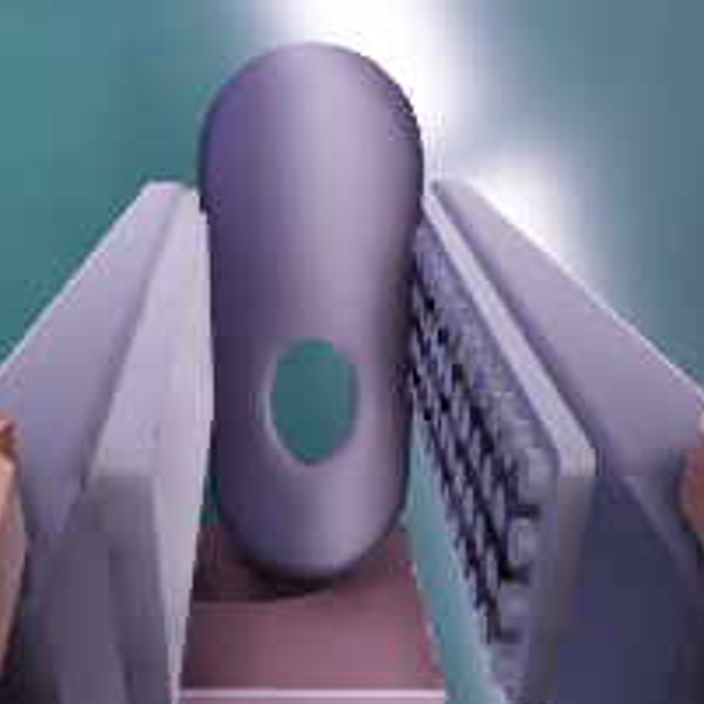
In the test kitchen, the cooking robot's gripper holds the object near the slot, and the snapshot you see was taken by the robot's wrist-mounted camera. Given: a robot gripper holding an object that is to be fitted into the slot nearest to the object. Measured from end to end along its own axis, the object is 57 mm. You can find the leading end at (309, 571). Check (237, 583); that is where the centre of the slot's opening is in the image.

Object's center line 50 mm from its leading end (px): (309, 119)
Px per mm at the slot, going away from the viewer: 4.5
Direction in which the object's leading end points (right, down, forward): [0.01, 0.94, 0.34]
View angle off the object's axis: 66°
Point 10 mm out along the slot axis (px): (236, 516)
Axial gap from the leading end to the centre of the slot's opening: 5.5 mm
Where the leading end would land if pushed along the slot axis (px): (308, 608)
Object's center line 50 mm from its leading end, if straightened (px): (324, 123)
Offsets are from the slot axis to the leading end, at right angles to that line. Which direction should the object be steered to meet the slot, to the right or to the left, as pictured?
It should be steered to the left.
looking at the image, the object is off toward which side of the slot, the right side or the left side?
the right side
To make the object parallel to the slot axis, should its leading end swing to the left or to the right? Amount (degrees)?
Left, 1°
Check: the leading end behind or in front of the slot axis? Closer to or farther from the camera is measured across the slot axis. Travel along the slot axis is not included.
In front
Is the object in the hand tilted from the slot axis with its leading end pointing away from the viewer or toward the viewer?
Toward
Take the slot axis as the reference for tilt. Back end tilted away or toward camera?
away
